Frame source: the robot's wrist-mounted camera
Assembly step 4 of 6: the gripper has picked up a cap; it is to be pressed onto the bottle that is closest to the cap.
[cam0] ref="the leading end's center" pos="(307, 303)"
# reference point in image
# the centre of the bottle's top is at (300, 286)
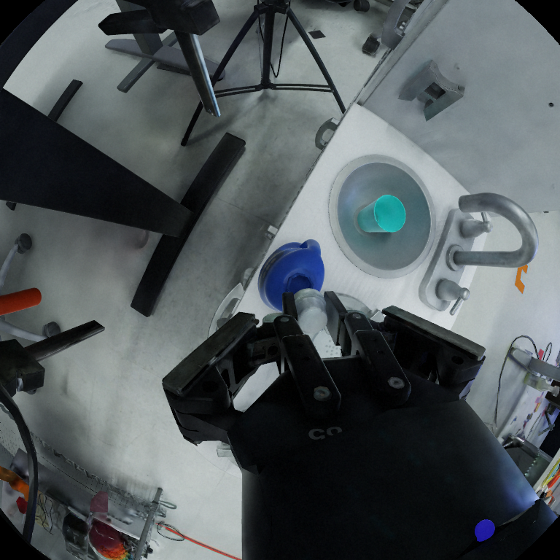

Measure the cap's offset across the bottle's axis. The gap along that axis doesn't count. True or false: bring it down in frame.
False
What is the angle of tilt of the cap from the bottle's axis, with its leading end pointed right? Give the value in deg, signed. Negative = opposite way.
1.9
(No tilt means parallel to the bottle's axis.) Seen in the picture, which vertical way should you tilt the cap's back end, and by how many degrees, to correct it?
Up, 18.7°
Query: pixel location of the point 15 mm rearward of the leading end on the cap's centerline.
(310, 314)
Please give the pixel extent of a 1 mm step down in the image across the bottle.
1.4
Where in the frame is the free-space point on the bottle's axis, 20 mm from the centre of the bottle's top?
(306, 290)
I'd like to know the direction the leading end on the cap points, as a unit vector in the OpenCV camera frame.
[-0.06, -0.40, 0.91]
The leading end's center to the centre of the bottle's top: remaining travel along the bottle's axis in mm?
Hard to tell from nearly end-on: roughly 2 to 21 mm. A side view would settle it.
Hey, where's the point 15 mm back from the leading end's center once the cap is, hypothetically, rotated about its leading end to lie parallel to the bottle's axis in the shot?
(312, 307)
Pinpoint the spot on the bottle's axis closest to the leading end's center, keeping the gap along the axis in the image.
(302, 287)
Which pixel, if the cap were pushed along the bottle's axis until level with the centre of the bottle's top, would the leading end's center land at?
(305, 301)
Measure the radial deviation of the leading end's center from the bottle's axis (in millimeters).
11.9
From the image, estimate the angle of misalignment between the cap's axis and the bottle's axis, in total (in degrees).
18.8
